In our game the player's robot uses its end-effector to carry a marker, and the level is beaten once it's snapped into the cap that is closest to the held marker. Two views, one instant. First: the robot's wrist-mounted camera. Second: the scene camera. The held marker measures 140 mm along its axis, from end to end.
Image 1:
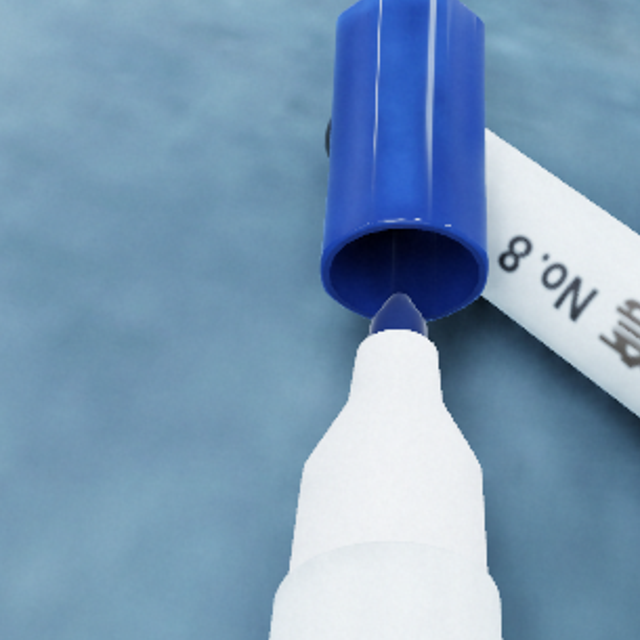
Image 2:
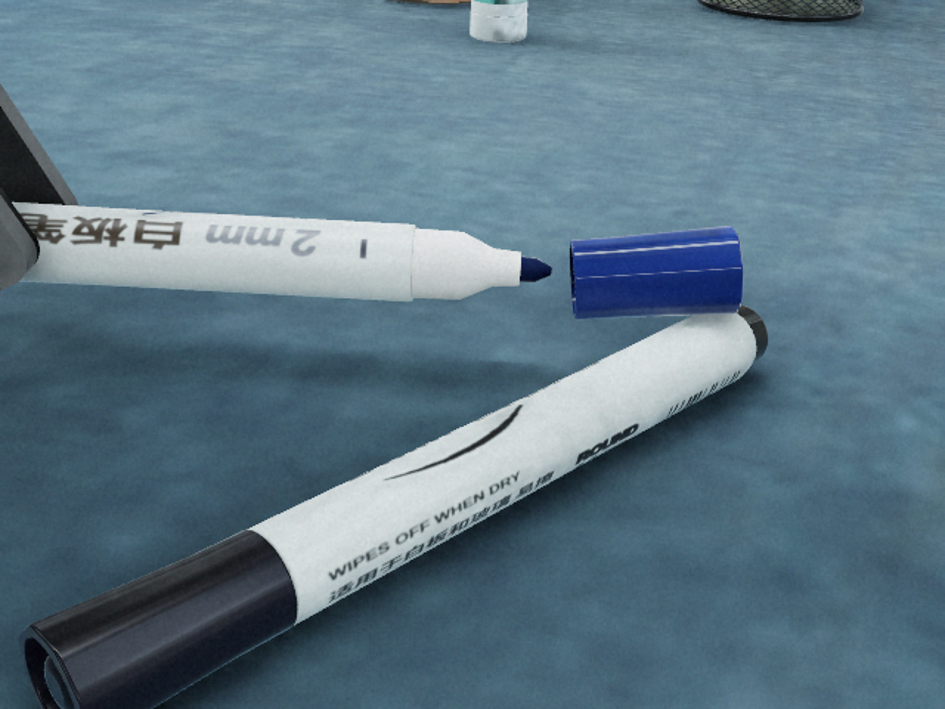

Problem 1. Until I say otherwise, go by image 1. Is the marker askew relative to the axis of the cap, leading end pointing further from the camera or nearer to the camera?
further

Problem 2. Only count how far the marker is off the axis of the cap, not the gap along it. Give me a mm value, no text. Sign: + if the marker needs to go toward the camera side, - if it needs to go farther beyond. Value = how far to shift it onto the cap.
-2.0

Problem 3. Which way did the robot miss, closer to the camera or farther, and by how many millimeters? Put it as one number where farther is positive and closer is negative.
-2.0 mm

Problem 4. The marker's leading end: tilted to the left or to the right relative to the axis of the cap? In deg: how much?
0 degrees
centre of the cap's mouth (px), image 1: (404,275)
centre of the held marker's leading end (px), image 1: (399,299)
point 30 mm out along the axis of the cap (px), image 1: (396,637)
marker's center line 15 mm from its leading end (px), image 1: (393,455)
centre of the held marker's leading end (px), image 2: (551,270)
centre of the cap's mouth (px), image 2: (572,280)
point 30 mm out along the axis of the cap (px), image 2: (415,290)
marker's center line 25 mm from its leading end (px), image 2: (419,263)
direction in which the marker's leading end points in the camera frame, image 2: [1.00, 0.05, 0.00]
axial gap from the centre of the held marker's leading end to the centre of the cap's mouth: 3.9 mm
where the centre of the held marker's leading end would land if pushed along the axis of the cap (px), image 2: (572,269)
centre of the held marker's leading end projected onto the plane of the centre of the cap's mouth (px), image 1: (400,261)
